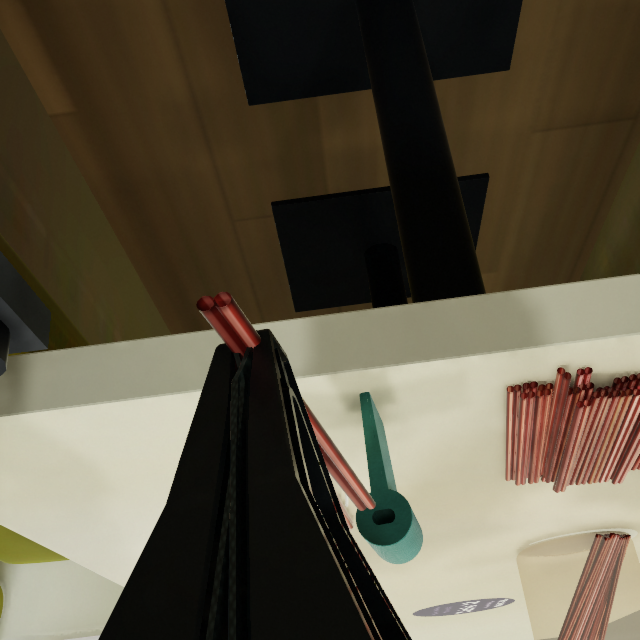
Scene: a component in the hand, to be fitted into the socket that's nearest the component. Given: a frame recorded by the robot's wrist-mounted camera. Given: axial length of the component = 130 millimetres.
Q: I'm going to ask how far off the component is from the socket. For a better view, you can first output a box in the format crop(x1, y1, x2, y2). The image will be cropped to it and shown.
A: crop(330, 460, 440, 570)
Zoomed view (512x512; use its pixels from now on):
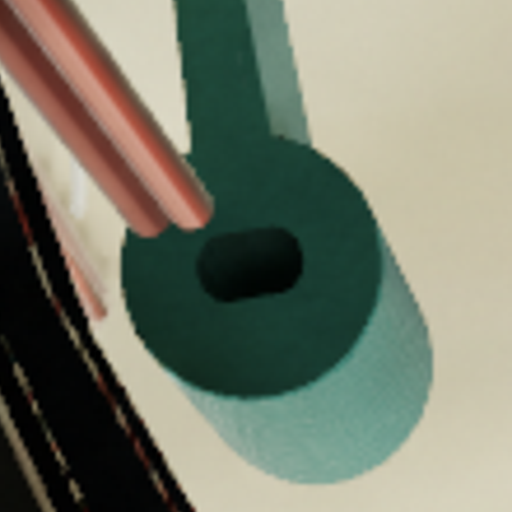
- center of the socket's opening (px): [249, 264]
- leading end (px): [170, 211]
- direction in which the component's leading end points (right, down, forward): [0.24, 0.46, 0.85]

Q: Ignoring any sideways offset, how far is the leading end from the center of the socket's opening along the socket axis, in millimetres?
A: Hard to tell from nearly end-on: about 10 to 38 mm. A side view would help.
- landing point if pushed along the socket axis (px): [239, 310]

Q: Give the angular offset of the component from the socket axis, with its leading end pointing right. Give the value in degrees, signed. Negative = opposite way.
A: 1.1

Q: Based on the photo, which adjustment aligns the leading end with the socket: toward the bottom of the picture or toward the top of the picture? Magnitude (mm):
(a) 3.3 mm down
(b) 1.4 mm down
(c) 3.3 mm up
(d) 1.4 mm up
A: c

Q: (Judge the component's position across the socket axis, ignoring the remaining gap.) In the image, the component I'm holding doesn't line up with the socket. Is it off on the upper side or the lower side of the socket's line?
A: lower

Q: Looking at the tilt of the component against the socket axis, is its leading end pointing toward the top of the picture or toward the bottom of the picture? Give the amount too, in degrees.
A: 0.8° down
